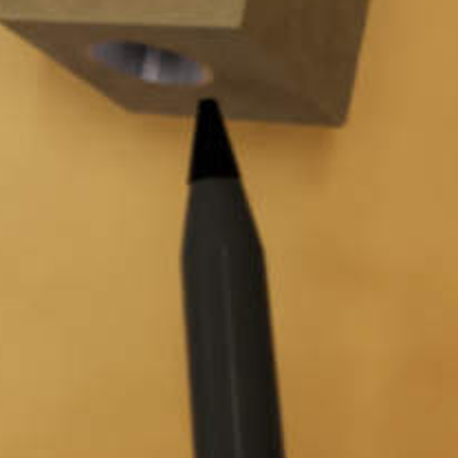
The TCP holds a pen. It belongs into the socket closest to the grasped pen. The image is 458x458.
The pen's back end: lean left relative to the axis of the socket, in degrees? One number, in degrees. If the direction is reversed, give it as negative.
-16
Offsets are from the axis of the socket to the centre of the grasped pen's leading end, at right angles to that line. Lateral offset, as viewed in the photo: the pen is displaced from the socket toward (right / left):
Right
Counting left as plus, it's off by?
-8 mm
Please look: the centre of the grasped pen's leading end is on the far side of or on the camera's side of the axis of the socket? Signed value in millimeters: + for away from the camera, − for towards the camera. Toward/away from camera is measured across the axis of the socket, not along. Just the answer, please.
-1
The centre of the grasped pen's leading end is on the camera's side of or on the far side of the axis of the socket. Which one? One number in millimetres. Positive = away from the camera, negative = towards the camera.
-1
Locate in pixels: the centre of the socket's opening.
[148, 63]
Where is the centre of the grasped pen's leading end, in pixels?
[207, 100]
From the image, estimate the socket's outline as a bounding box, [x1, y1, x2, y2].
[90, 41, 206, 84]
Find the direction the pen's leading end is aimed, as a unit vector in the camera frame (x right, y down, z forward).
[-0.09, -1.00, 0.04]
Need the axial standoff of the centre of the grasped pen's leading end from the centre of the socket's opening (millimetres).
3 mm
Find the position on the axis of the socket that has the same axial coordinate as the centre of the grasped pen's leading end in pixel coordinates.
[143, 88]
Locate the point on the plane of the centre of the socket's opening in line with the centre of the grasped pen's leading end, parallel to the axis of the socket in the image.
[212, 75]
